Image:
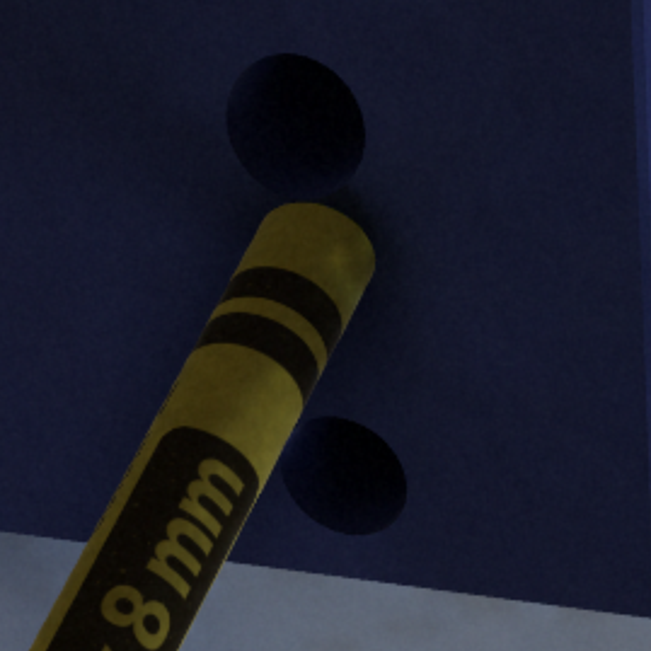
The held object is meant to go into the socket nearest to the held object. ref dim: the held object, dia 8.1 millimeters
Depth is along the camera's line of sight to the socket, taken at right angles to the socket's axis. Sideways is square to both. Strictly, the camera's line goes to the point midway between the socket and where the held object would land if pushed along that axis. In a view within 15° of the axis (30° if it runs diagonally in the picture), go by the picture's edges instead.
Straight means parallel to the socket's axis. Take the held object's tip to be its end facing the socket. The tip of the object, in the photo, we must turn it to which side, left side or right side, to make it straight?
right
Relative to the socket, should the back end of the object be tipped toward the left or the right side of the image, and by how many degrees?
Toward the left side, 13 degrees
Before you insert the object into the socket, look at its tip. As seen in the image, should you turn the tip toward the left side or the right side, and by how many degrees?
The right side, 13 degrees
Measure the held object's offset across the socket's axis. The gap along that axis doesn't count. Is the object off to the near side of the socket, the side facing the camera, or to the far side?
far
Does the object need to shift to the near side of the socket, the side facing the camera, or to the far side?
near
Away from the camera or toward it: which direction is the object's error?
Away from the camera.
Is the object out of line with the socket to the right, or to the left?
right
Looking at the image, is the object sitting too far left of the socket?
No
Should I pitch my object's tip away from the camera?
Yes.
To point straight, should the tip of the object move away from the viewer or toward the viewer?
away
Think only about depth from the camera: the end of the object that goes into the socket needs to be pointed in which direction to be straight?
Away from the camera
